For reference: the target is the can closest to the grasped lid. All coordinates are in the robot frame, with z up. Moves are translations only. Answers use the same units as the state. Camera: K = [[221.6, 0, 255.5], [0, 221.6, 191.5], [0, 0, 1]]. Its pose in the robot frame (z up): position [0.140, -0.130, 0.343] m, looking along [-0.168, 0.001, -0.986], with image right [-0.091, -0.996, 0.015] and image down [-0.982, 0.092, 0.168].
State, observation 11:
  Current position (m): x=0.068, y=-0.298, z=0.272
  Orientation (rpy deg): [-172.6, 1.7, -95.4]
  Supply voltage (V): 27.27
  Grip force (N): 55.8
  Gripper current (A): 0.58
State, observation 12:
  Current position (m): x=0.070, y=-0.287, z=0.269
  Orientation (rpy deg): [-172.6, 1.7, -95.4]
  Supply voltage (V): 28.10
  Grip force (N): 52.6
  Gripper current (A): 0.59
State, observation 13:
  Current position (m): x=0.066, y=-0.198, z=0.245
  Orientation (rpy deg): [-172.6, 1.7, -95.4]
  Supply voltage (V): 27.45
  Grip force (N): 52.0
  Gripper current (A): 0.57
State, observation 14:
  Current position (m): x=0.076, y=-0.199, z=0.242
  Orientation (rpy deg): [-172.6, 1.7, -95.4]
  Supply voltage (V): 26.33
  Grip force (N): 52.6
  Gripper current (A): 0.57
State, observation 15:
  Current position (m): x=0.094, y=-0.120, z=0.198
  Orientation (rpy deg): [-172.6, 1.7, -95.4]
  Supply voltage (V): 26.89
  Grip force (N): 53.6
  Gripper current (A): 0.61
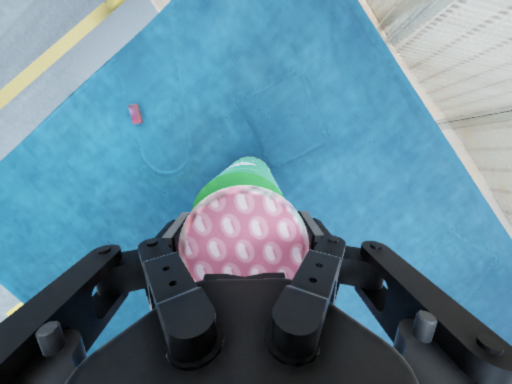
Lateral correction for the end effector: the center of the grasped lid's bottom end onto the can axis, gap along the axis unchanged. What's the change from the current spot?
x=0.006, y=0.004, z=0.000
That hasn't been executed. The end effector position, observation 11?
x=0.068, y=-0.298, z=0.272
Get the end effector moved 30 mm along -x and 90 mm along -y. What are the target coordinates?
x=0.064, y=-0.210, z=0.198
